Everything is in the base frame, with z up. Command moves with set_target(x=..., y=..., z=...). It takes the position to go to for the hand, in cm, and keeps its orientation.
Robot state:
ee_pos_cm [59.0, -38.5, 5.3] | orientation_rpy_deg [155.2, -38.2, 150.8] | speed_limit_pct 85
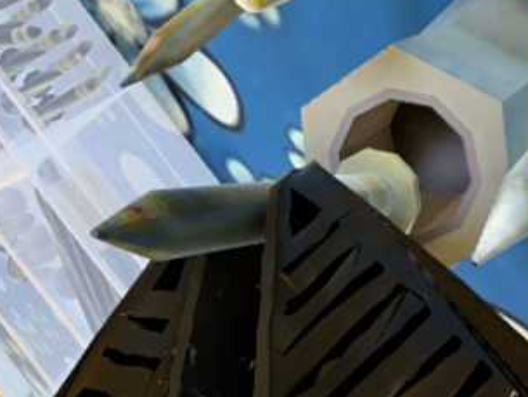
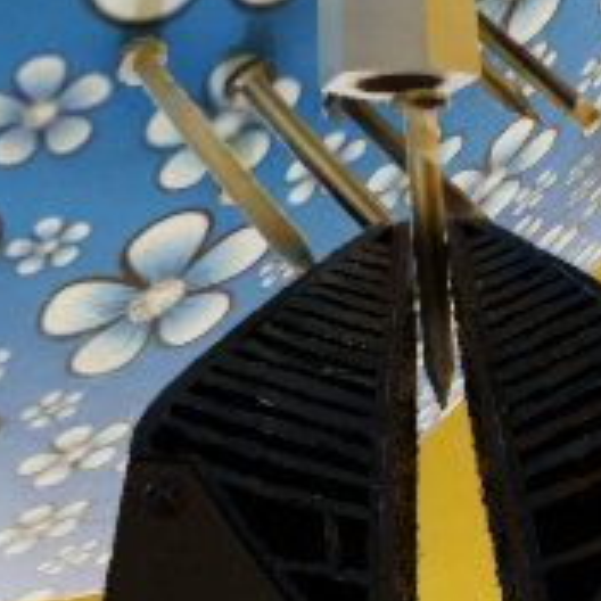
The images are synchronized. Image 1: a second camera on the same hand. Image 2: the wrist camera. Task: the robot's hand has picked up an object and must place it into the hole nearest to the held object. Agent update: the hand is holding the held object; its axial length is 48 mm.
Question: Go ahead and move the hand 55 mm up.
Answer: set_target(x=59.0, y=-38.5, z=10.8)
